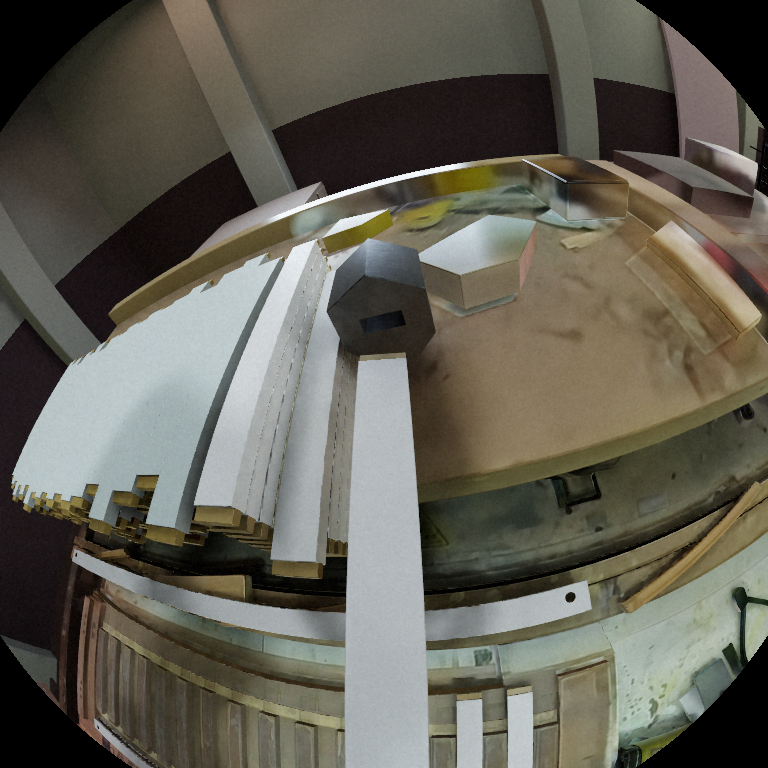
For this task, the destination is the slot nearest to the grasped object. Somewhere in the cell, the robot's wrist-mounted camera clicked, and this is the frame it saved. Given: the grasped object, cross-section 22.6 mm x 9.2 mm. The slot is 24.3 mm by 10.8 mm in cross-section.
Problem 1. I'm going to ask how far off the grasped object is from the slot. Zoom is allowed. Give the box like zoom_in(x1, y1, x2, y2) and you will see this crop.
zoom_in(270, 270, 540, 540)
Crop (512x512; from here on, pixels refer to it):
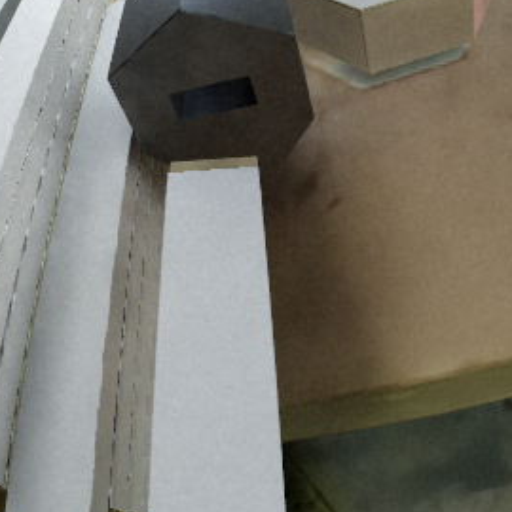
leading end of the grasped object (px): (214, 165)
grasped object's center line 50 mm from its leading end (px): (216, 327)
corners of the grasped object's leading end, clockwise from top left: (169, 161), (257, 155), (257, 169), (172, 175)
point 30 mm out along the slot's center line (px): (213, 171)
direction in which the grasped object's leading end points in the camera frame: [-0.01, -0.72, 0.70]
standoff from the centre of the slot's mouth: 28 mm
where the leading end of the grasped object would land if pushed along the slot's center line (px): (213, 99)
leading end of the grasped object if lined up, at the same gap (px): (213, 164)
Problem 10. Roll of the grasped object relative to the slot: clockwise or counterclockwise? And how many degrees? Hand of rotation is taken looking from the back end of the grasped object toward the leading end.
clockwise, 11.3°
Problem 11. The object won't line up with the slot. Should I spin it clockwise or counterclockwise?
Spin it 11.3° counterclockwise.
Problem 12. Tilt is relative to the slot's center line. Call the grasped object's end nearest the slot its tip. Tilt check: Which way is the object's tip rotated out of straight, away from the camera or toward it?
The tip is rotated 3.5° away from the camera.
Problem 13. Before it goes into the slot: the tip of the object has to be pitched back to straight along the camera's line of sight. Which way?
Toward the lens
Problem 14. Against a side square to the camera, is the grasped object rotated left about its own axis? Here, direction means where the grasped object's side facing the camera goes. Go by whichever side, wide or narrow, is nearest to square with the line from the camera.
yes
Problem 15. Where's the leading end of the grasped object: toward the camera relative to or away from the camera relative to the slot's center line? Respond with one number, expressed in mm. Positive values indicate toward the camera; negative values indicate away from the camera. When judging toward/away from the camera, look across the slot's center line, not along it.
0
